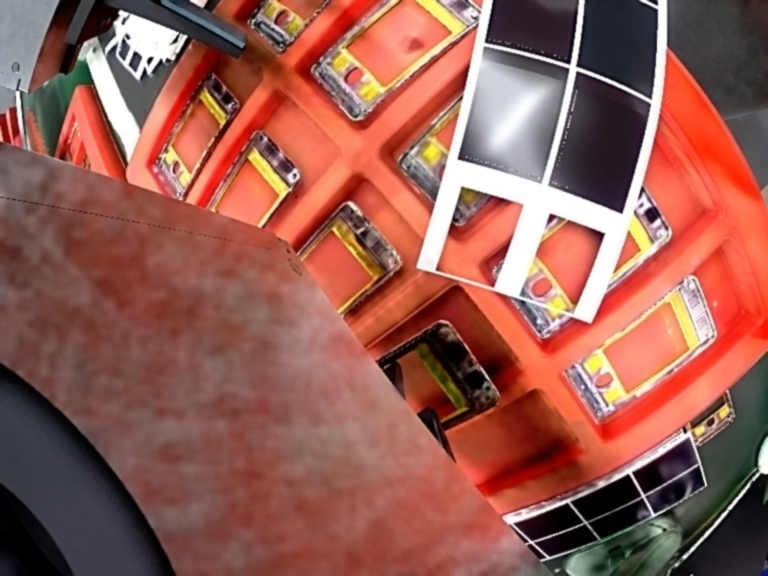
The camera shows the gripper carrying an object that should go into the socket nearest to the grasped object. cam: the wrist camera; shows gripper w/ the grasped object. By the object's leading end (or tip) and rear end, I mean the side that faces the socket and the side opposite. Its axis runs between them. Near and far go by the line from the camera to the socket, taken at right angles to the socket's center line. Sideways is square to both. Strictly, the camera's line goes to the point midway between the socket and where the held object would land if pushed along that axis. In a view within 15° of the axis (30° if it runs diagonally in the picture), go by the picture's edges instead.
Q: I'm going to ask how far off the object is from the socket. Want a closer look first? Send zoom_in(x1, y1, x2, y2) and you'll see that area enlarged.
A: zoom_in(190, 126, 640, 576)
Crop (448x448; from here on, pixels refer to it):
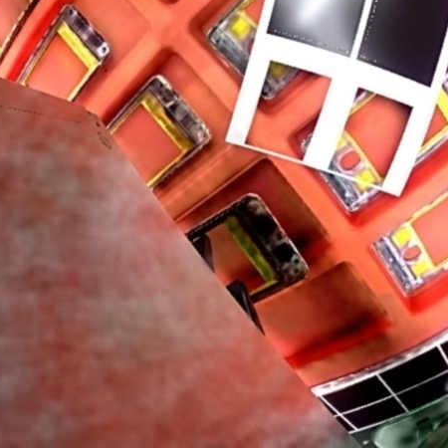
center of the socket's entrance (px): (214, 257)
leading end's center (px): (202, 276)
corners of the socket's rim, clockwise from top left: (118, 263), (263, 152), (336, 242), (179, 327)
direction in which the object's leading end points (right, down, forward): [0.26, -0.22, 0.94]
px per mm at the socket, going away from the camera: 1.4
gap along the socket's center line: 31.3 mm
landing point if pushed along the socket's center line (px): (218, 245)
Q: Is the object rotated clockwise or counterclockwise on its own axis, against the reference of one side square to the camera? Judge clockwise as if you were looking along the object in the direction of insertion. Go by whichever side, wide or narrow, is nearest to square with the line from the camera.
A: clockwise
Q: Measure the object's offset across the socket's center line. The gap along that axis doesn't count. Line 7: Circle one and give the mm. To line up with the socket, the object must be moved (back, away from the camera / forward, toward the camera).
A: Back, away from the camera, 9.2 mm
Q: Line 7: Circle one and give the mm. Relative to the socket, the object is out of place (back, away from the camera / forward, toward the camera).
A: Forward, toward the camera, 9.2 mm
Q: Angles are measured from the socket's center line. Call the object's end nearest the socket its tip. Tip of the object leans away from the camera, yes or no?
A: Yes
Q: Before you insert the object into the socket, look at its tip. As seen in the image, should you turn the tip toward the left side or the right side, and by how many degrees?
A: The right side, 2 degrees
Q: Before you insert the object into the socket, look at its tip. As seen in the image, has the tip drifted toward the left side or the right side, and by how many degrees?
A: The left side, 2 degrees
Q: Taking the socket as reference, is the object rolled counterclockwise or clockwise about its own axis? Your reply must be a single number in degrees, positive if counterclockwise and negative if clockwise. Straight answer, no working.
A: -5
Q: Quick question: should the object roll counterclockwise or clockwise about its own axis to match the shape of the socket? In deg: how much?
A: 5 degrees counterclockwise
